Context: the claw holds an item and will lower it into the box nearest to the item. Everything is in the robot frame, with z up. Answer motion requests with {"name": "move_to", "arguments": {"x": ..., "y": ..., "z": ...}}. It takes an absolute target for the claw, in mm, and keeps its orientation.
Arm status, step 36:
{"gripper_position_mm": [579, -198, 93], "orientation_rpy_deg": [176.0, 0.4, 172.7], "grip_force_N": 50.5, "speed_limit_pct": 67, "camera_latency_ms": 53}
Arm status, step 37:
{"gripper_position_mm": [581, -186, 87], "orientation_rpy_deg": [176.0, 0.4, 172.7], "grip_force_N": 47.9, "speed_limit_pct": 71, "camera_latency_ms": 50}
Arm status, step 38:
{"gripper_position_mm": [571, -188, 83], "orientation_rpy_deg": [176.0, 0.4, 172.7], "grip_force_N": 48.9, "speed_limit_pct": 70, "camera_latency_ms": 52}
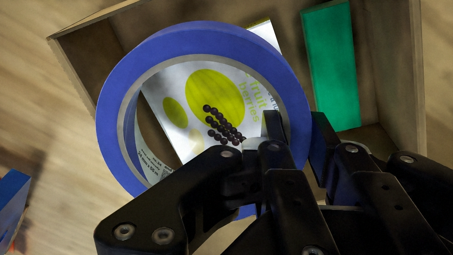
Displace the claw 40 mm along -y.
{"name": "move_to", "arguments": {"x": 571, "y": -228, "z": 83}}

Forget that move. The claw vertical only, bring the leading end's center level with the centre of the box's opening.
{"name": "move_to", "arguments": {"x": 571, "y": -188, "z": 79}}
